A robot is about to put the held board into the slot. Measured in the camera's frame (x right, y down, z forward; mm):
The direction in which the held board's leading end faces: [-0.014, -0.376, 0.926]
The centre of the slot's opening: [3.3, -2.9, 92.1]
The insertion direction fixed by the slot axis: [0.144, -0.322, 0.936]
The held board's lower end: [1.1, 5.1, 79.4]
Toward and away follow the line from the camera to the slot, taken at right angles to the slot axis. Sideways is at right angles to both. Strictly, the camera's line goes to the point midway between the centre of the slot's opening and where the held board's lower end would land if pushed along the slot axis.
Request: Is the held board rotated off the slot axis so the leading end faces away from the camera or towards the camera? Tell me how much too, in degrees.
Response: 0°

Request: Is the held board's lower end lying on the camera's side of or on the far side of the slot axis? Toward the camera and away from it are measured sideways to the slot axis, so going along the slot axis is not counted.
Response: Far side

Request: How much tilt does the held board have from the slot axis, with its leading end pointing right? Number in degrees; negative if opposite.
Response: -10
